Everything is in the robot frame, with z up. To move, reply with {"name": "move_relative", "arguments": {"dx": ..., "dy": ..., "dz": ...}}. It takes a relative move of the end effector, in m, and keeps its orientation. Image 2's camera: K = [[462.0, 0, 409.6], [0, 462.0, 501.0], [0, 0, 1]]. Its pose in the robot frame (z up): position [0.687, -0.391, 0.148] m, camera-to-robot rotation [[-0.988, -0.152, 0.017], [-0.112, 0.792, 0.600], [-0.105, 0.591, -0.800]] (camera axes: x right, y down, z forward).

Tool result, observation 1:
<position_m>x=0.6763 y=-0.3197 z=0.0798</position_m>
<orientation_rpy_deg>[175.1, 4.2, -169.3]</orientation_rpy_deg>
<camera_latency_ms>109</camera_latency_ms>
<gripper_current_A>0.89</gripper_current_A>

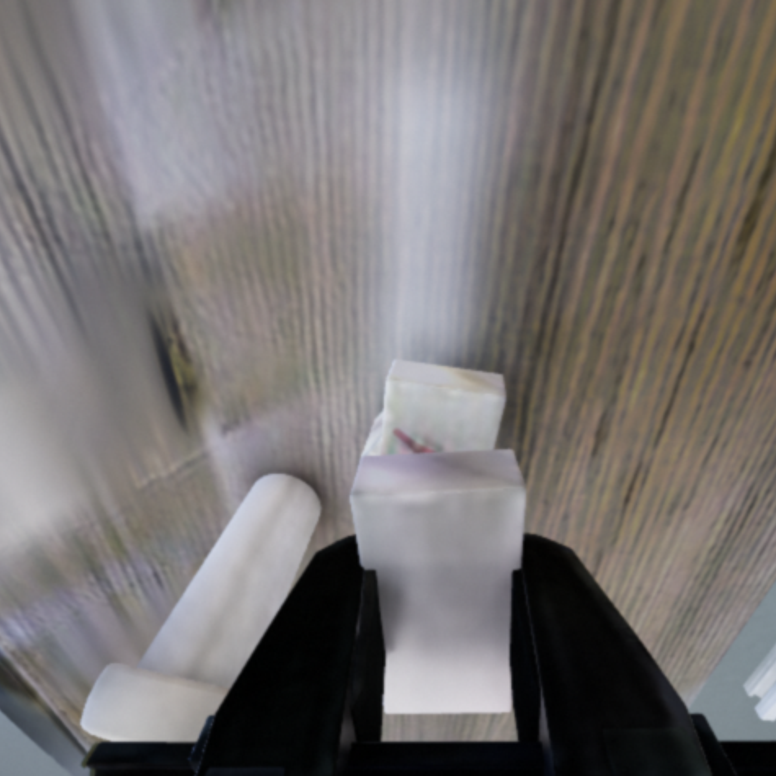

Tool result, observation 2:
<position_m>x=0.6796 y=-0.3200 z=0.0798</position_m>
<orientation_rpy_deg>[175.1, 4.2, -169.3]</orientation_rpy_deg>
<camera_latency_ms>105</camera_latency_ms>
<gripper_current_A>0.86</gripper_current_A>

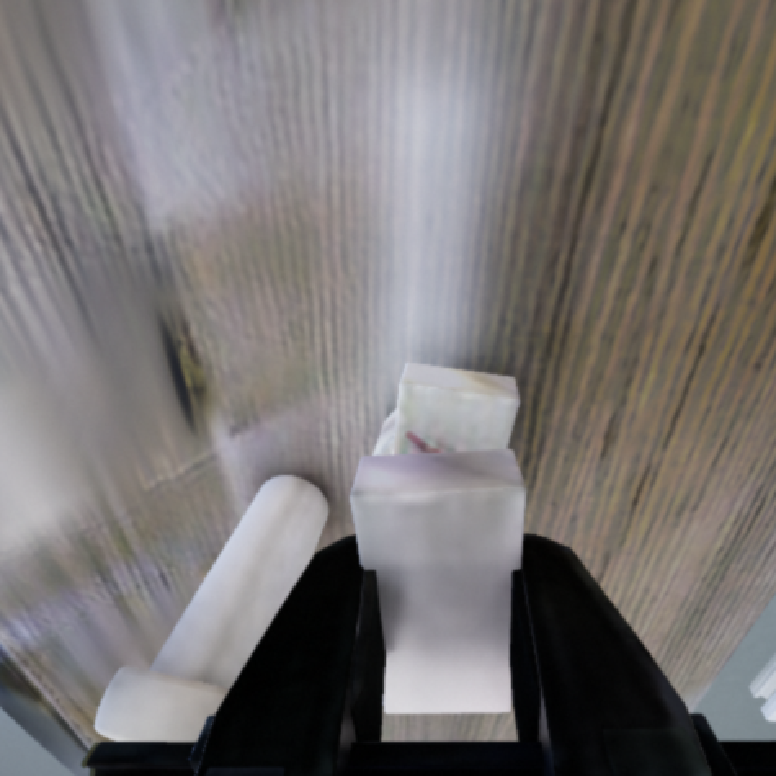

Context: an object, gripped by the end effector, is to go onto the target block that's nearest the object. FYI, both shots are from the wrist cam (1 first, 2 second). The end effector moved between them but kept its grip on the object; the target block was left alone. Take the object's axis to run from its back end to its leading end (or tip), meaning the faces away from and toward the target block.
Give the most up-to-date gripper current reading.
0.86 A
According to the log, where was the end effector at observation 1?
x=0.6763 y=-0.3197 z=0.0798
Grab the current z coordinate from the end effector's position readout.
0.0798 m
